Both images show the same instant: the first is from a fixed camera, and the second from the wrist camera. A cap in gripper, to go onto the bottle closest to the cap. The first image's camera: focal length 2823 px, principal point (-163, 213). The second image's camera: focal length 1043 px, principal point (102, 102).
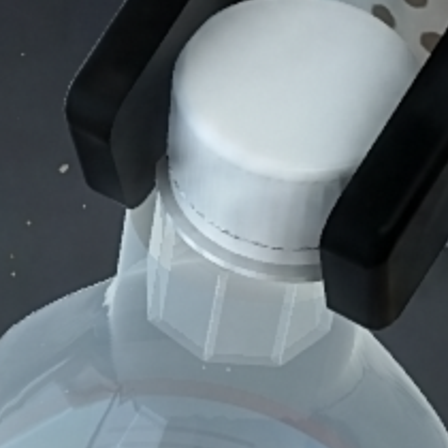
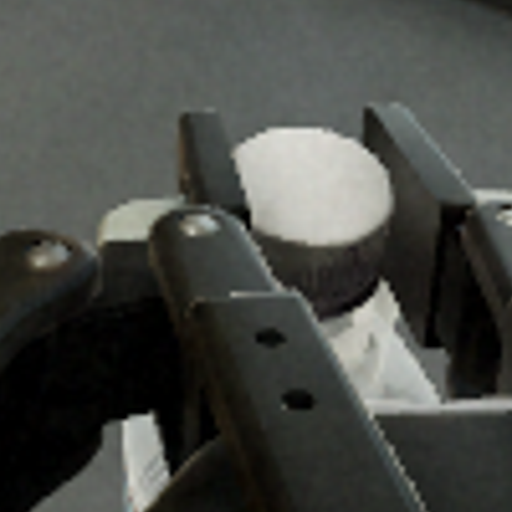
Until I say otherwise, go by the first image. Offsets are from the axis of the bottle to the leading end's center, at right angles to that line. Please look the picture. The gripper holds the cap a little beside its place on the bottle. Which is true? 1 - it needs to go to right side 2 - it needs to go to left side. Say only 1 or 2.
2
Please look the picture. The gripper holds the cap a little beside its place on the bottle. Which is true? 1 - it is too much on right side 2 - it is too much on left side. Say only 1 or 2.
1
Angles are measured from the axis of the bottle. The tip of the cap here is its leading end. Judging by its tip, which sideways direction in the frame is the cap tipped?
Right
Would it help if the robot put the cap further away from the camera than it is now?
Yes
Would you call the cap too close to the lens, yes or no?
Yes
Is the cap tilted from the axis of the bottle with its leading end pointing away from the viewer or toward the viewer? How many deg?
5.0 deg away
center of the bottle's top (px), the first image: (253, 215)
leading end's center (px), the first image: (285, 184)
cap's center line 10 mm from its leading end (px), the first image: (294, 120)
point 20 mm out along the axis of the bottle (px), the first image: (280, 80)
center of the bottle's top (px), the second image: (312, 289)
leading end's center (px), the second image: (295, 254)
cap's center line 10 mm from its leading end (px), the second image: (303, 210)
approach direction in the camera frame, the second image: [0.02, 0.70, 0.72]
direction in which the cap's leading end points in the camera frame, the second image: [0.01, 0.77, 0.64]
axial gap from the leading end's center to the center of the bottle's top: 7.9 mm
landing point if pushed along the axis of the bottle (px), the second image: (290, 283)
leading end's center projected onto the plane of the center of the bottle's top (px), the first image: (275, 236)
